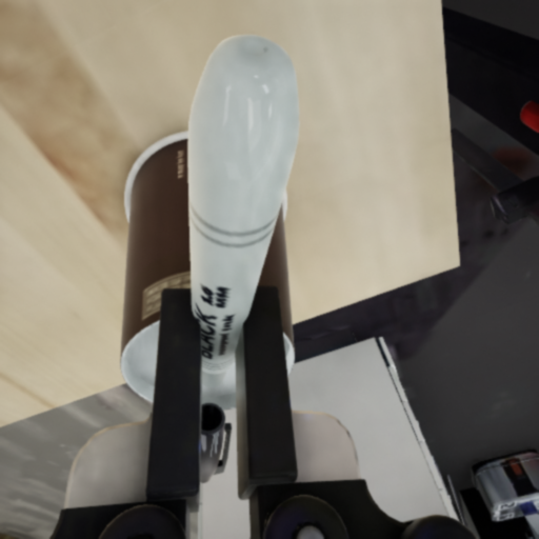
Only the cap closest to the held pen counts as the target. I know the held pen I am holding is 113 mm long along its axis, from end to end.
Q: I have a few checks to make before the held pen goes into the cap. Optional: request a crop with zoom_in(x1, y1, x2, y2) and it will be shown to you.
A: zoom_in(120, 250, 320, 450)
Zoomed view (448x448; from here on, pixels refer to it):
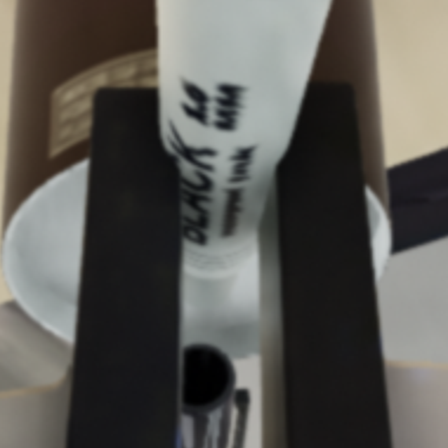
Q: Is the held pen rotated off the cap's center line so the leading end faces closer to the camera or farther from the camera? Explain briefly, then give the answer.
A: Leading end at [206, 278]
50 mm back along its center line: [221, 165]
If it were straight, that would be at [226, 12]
The difference has a component of 124.6 px closer to the camera
At about 6.42 px/mm, that's 124.6 / 6.42 = 19.4 mm
Its tail end leans asin(19.4 / 50) = 23° that way, so its leading end points farther from the camera
Answer: farther
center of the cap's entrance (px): [198, 376]
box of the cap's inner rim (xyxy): [166, 348, 228, 406]
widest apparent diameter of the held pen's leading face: 62 px
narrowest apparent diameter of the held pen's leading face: 59 px
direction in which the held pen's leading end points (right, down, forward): [-0.16, 0.46, 0.88]
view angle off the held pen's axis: 12°
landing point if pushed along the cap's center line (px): [198, 376]
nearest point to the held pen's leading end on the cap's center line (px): [205, 278]
